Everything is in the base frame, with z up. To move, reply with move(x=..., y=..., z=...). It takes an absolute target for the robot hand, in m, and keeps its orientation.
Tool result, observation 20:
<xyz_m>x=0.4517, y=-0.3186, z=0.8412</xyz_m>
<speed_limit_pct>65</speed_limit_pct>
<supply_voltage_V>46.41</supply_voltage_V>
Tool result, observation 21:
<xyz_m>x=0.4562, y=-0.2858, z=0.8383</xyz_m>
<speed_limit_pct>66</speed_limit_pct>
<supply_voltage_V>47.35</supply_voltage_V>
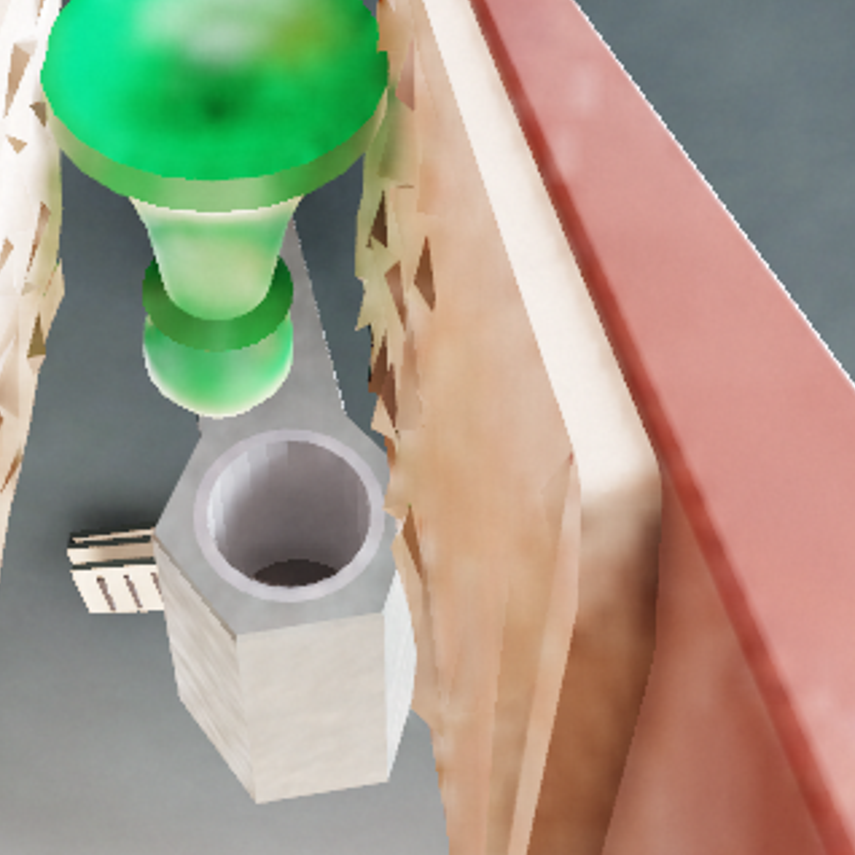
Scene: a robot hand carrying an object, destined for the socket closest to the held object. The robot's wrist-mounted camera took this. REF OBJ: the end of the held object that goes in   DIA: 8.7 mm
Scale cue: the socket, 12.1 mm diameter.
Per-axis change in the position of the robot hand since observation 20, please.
x=0.0045, y=0.0328, z=-0.0029

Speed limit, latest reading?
66%
